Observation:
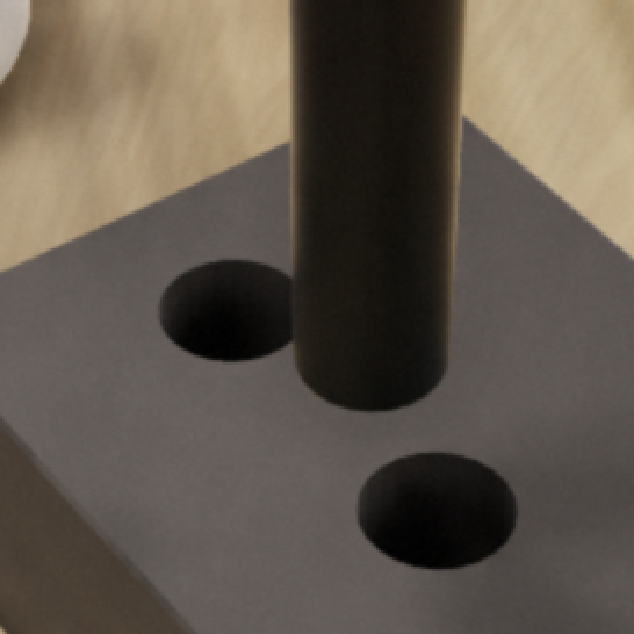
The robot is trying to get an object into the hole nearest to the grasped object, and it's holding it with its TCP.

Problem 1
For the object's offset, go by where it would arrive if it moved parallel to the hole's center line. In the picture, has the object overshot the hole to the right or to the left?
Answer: It has overshot to the left.
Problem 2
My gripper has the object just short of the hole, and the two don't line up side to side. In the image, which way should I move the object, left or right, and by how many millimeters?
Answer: Right, 7 mm
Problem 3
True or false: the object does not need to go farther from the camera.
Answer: False
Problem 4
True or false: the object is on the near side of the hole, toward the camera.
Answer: True
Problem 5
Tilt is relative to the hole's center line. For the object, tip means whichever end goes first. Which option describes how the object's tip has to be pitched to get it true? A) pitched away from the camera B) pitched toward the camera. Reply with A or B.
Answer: B
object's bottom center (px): [371, 358]
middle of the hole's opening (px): [436, 509]
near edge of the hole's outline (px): [435, 569]
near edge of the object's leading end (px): [368, 416]
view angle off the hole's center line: 43 degrees
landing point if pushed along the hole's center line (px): [367, 521]
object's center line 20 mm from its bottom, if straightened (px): [374, 198]
